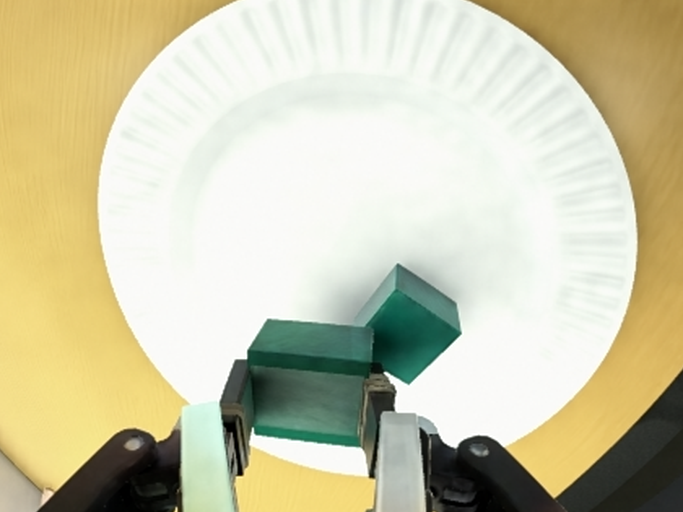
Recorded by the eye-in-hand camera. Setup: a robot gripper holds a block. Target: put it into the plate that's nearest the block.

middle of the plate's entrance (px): (340, 284)
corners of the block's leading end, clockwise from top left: (266, 316), (374, 326), (365, 406), (270, 395)
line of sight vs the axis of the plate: 29°
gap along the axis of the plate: 18.1 mm
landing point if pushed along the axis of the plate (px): (326, 337)
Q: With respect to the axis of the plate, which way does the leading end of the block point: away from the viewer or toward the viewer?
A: away
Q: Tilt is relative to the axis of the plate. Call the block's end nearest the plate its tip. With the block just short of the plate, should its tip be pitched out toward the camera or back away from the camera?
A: Out toward the camera
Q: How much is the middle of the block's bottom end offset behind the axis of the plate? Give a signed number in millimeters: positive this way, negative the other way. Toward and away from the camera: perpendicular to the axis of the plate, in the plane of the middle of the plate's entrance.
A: 27.1
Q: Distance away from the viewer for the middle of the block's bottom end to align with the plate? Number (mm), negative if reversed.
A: -27.1
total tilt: 9°
